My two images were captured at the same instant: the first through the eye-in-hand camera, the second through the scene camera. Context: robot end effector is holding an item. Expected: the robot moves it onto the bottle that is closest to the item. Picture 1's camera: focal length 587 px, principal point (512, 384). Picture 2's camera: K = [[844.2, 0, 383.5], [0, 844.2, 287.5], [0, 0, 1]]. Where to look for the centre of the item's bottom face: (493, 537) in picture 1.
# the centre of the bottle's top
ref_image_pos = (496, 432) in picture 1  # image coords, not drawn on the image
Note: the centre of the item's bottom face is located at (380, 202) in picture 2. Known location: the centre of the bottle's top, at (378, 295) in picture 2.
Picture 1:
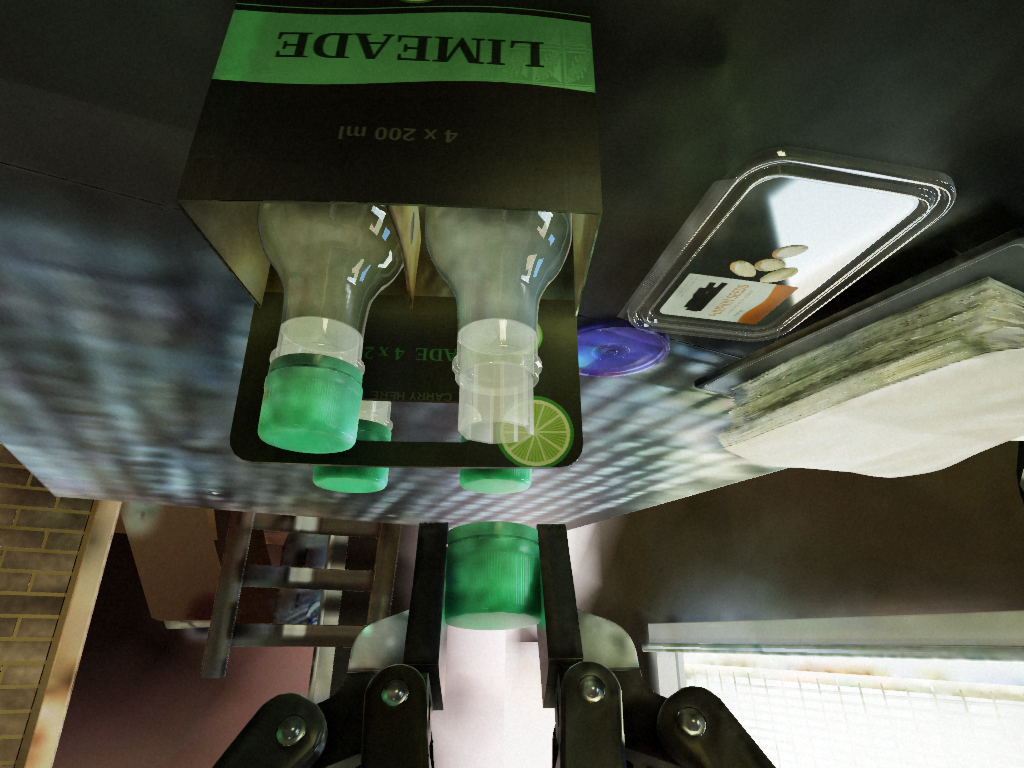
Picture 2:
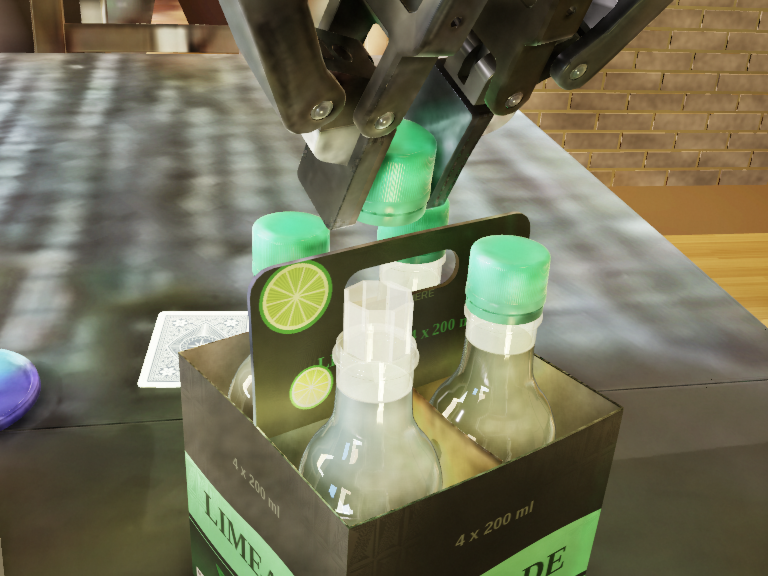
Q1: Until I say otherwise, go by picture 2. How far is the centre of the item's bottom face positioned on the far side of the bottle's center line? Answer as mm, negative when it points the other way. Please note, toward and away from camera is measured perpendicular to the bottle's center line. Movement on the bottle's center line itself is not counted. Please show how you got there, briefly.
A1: Picture 2: leading end at (380, 202), bottle at (378, 295)
Picture 1: leading end at (493, 537), bottle at (496, 432)
Let g be the gap along the axis, d the offset away from picture 2's camera, and s the offset to the right in picture 2
s ≈ -0.8 mm
In picture 2 it looks 25.6 mm out along the axis: 0.88 g + 0.47 d = 25.6
In picture 1 it looks -0.5 mm across the axis (right is positive): -0.58 d - 0.81 s = -0.5
Solving: g = 28.0 mm, d = 2.0 mm
Final answer: +2.0

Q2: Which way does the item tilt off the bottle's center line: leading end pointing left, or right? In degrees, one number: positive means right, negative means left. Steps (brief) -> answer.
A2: Leading end at (380, 202)
10 mm back along its center line: (384, 170)
If it were straight, that would be at (381, 168)
The difference has a component of 3.1 px right
At about 3.72 px/mm, that's 3.1 / 3.72 = 0.8 mm
Its back end leans asin(0.8 / 10) = 5° that way, so its leading end points left
Final answer: -5

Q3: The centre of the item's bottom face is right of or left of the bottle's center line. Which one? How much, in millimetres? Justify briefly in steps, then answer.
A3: Leading end at (380, 202), bottle at (378, 295)
Gap along the axis ≈ 27.9 mm
Pushed straight on, it lands at (376, 292)
Its miss has a component of 2.6 px left
Scale that way ≈ 3.46 px/mm
Offset = 2.6 / 3.46 = 0.8 mm
Final answer: left, 0.8 mm

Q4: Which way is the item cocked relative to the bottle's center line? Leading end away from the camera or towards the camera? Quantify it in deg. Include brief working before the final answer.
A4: If it were straight, the item would be seen about 68° from end-on
It's seen about 61° from end-on
Its back end leans 68 - 61 = 7° towards the camera, so its leading end points away from the camera
Final answer: away, 7°
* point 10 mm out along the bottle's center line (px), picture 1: (495, 468)
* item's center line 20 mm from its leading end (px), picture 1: (492, 618)
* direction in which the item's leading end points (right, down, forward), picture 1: [-0.01, -0.84, 0.54]
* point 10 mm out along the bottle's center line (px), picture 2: (379, 264)
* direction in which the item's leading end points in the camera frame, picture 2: [-0.13, 0.81, 0.57]
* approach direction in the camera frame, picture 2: [-0.04, 0.89, 0.46]
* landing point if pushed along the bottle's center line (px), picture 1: (494, 434)
